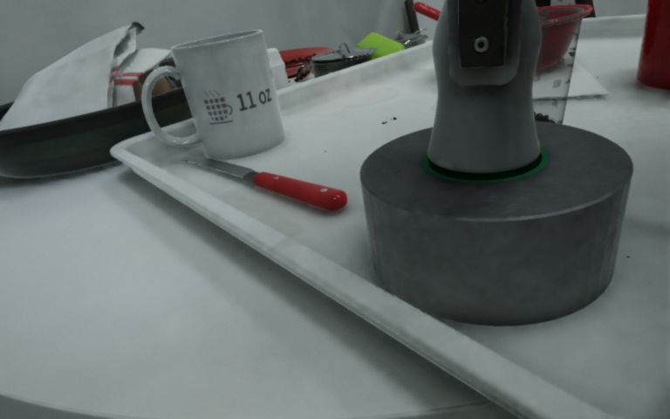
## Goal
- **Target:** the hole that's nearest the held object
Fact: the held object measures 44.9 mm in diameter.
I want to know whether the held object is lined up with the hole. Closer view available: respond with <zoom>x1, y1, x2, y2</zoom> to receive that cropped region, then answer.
<zoom>380, 20, 580, 220</zoom>
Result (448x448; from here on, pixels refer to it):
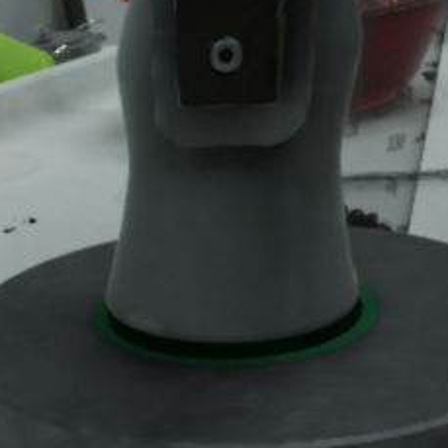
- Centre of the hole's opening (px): [229, 308]
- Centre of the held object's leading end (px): [226, 295]
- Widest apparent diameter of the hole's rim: 256 px
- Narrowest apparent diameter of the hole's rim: 92 px
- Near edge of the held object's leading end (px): [226, 344]
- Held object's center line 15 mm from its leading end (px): [229, 218]
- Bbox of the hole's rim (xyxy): [106, 266, 362, 358]
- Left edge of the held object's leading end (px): [106, 297]
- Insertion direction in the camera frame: [0.16, 0.88, 0.46]
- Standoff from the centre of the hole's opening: 2.9 mm
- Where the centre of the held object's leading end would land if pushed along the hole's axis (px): [226, 309]
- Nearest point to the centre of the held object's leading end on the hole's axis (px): [229, 293]
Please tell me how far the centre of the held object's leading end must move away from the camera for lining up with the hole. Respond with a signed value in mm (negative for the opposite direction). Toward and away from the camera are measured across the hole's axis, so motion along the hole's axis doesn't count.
0.7
